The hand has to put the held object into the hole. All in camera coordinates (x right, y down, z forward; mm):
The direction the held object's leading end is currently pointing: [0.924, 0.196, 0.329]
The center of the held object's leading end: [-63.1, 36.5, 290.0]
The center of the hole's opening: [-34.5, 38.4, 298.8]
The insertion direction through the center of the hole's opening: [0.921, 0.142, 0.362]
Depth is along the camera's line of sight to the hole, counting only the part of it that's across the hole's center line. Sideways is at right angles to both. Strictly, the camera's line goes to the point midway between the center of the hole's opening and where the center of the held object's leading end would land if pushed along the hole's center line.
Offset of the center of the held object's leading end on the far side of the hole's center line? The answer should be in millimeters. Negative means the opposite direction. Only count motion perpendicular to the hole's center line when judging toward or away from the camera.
2
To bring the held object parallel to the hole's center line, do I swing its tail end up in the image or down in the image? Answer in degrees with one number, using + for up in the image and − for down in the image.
-3
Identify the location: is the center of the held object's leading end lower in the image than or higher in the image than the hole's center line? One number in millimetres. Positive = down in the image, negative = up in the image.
2
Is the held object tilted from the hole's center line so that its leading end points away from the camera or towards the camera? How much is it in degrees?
towards, 2 degrees
